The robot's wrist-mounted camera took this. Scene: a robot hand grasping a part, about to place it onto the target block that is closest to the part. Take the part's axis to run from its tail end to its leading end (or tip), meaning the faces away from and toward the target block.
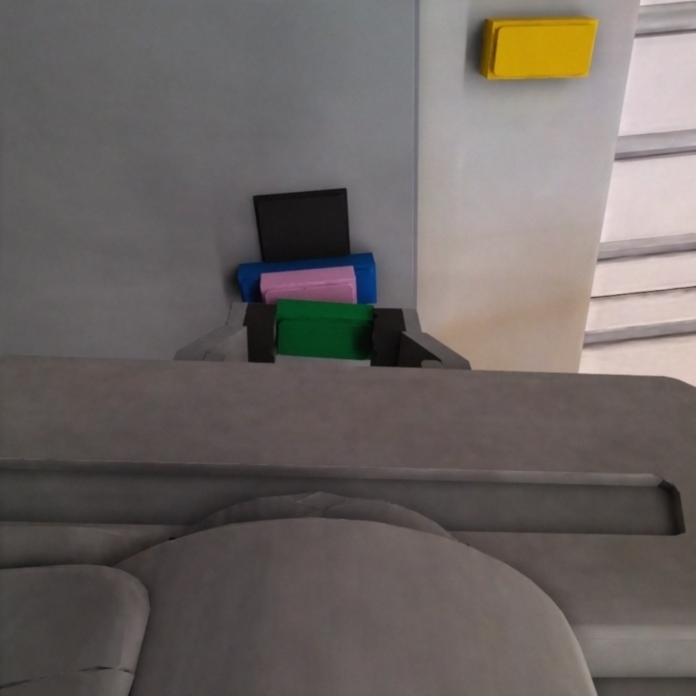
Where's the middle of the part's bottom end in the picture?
(324, 321)

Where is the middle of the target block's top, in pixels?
(310, 306)

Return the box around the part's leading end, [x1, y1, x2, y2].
[276, 298, 374, 344]

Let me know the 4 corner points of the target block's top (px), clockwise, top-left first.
(263, 291), (353, 283), (355, 319), (268, 327)

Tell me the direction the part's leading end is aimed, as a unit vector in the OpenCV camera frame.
[-0.01, -0.58, 0.82]

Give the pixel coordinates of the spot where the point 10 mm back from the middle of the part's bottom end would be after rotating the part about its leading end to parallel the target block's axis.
(326, 337)

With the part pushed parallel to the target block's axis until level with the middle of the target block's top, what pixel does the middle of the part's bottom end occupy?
(323, 315)

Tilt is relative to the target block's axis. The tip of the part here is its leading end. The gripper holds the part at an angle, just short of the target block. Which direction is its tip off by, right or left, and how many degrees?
Right, 5 degrees

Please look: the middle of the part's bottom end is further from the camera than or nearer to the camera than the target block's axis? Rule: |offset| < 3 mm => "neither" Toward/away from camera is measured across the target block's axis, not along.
further

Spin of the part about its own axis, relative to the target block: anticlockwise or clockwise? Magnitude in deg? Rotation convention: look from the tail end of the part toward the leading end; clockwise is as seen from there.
clockwise, 8°

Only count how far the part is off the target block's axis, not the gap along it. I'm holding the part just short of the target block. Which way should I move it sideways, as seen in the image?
Left.

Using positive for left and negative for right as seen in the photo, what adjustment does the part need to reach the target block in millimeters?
+4.2 mm
